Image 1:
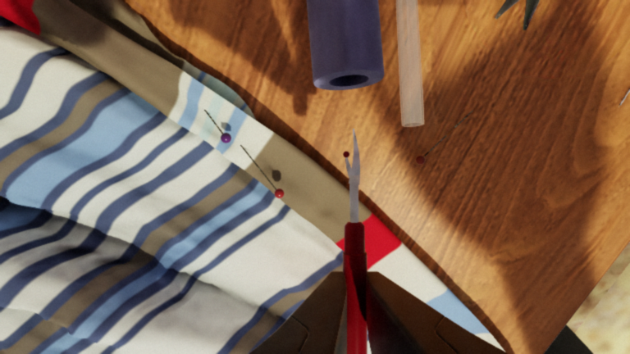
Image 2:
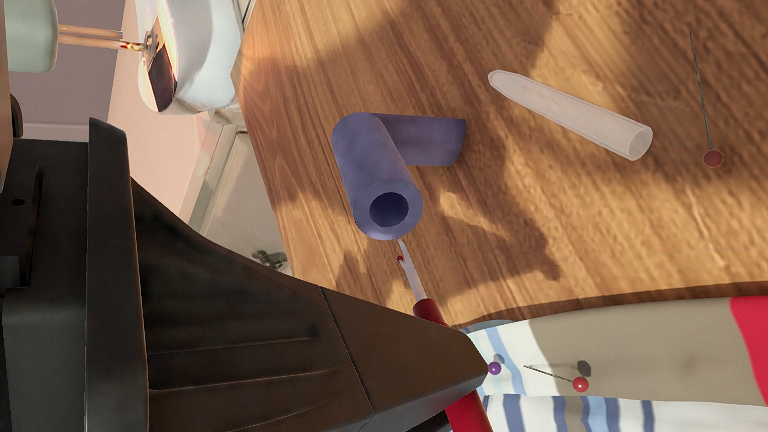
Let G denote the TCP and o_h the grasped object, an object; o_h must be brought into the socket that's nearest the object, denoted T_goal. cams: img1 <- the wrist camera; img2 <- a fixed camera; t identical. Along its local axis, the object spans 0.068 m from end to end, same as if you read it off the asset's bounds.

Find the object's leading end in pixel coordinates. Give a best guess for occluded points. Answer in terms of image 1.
[354, 128]
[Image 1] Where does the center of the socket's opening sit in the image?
[348, 81]
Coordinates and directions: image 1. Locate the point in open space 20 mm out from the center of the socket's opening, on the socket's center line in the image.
[353, 148]
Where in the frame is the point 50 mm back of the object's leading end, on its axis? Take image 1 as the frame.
[355, 296]
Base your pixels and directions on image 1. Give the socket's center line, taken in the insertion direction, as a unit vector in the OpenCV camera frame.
[-0.08, -1.00, 0.00]
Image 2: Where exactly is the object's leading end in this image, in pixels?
[396, 234]
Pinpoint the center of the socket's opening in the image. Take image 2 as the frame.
[389, 210]
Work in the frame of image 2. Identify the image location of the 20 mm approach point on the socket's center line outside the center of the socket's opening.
[404, 247]
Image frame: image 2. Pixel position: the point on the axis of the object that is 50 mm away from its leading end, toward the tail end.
[454, 380]
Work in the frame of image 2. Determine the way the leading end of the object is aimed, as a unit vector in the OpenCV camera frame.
[-0.21, -0.56, 0.80]
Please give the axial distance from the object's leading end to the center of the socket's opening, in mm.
14 mm
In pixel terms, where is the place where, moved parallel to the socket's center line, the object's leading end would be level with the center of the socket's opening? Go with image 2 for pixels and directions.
[386, 208]
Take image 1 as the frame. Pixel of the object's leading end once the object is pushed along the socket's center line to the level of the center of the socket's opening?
[350, 79]
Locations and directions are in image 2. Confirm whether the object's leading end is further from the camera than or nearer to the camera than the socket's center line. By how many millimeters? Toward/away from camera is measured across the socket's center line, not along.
nearer, 1 mm
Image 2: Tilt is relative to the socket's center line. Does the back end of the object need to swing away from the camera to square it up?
No
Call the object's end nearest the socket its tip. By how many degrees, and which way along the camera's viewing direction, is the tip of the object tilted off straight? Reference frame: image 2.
4° toward the camera
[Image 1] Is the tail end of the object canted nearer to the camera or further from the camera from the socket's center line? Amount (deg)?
further, 2 degrees
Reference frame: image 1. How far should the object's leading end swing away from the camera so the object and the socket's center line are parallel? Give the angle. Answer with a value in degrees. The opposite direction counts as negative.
+2
